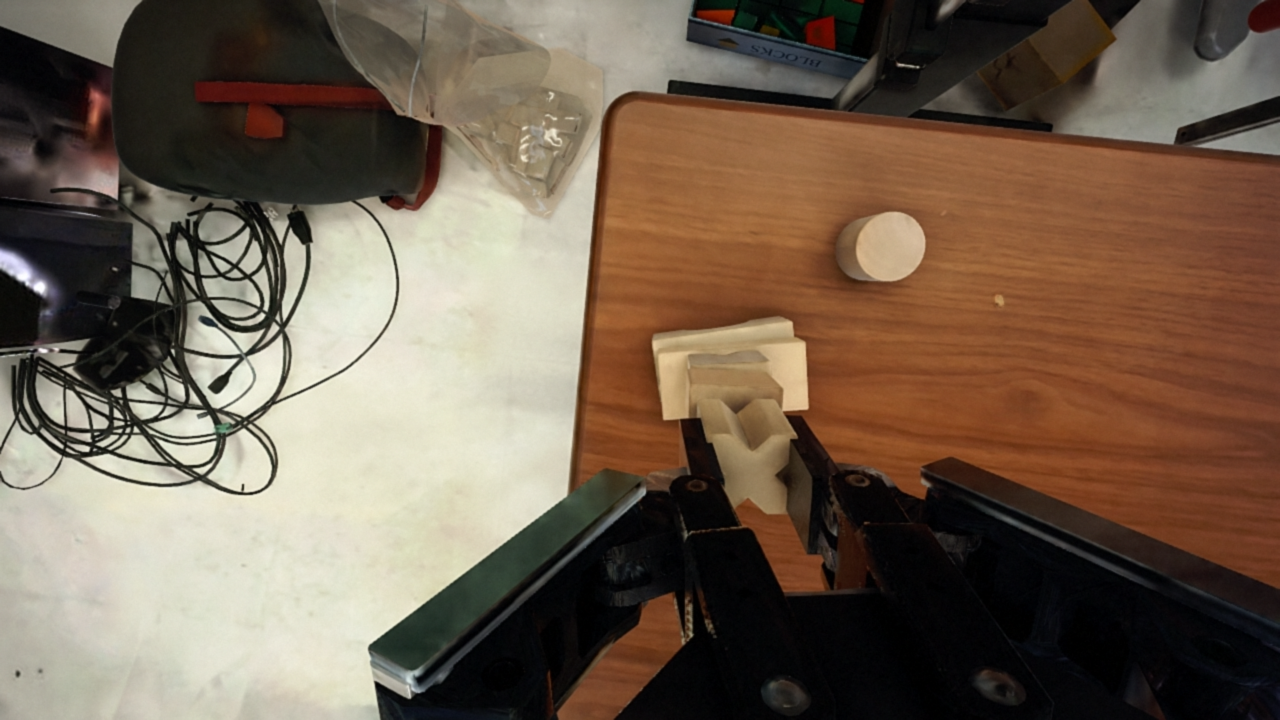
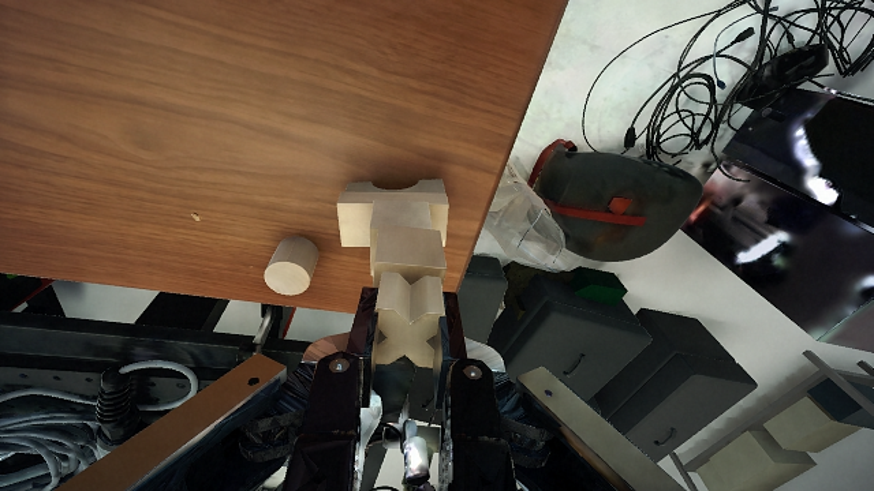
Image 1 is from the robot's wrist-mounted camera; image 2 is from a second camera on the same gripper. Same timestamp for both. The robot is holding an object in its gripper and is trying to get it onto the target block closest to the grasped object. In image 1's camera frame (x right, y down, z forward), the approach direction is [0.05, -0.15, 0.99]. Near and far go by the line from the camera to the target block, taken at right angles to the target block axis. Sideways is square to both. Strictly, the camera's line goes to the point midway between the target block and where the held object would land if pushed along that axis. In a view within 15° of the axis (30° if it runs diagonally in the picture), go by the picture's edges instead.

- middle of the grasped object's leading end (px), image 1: [734, 434]
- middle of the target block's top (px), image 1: [734, 430]
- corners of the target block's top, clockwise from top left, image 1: [689, 383], [784, 387], [778, 477], [685, 473]
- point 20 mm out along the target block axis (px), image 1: [742, 450]
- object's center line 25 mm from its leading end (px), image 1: [750, 475]
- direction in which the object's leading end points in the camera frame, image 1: [-0.01, -0.30, 0.95]
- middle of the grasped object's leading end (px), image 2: [408, 299]
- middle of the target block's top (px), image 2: [407, 292]
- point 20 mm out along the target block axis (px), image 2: [407, 328]
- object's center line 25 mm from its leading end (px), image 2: [406, 339]
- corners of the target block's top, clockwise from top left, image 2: [374, 261], [447, 268], [435, 318], [369, 314]
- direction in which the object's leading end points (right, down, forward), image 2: [-0.05, -0.42, 0.91]
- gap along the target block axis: 4 mm
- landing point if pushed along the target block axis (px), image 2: [408, 292]
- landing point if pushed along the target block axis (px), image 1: [732, 431]

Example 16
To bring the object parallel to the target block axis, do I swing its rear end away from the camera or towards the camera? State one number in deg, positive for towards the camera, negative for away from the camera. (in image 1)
10

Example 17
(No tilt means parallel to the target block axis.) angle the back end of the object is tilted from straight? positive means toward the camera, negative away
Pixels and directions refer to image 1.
-10°

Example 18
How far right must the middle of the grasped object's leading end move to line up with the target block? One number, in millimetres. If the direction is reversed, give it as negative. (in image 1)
0

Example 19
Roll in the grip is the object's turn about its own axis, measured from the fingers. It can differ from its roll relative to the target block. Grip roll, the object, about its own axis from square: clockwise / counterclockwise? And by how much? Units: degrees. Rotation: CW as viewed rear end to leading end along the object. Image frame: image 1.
clockwise, 2°

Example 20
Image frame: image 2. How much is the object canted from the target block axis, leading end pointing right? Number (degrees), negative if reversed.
2

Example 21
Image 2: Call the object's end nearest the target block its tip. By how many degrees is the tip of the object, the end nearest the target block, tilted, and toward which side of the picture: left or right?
2° to the right
